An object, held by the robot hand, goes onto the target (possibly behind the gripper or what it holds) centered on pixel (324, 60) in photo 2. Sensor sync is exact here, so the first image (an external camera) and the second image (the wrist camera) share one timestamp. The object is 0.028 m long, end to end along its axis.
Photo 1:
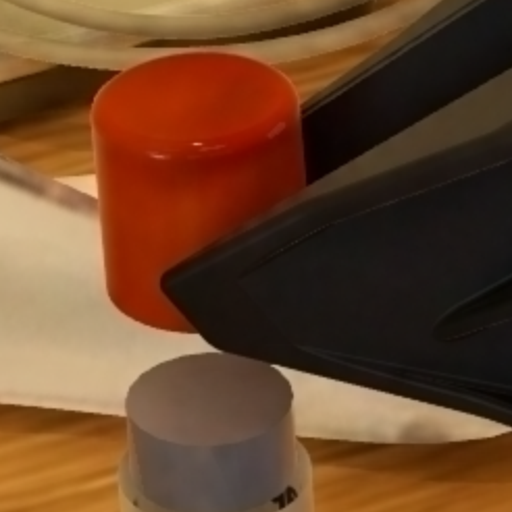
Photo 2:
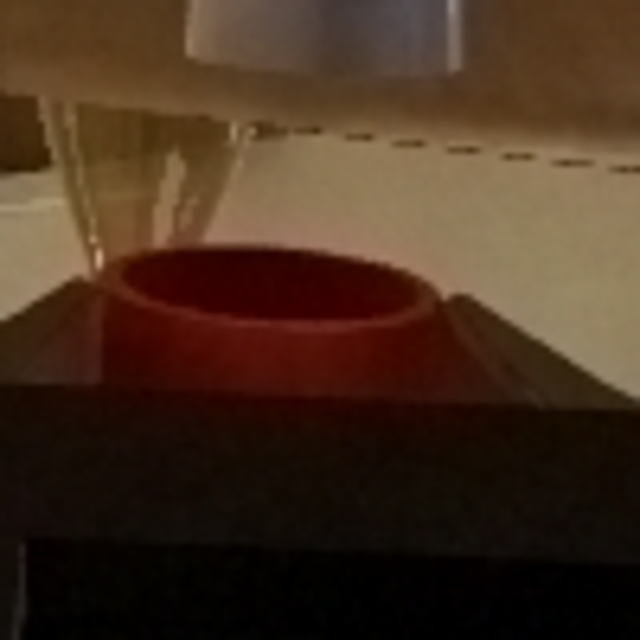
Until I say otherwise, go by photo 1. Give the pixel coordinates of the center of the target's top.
(209, 398)
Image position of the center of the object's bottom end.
(210, 280)
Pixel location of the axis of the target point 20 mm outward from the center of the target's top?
(201, 269)
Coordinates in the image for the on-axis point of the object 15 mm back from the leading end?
(202, 180)
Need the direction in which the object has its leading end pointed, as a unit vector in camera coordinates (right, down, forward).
[0.09, 0.88, 0.47]
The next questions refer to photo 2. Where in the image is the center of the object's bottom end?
(270, 282)
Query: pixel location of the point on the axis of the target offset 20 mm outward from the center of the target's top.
(315, 342)
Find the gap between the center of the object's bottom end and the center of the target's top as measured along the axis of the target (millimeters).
16.0
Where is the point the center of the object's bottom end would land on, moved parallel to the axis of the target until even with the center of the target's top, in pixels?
(279, 58)
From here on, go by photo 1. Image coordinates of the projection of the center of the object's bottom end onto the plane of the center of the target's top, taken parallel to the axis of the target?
(215, 383)
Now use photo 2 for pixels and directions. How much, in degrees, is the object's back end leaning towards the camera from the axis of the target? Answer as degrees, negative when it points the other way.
-1.3
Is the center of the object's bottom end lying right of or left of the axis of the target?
left
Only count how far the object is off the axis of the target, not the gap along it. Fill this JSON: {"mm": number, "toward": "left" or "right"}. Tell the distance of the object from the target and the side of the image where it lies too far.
{"mm": 3.6, "toward": "left"}
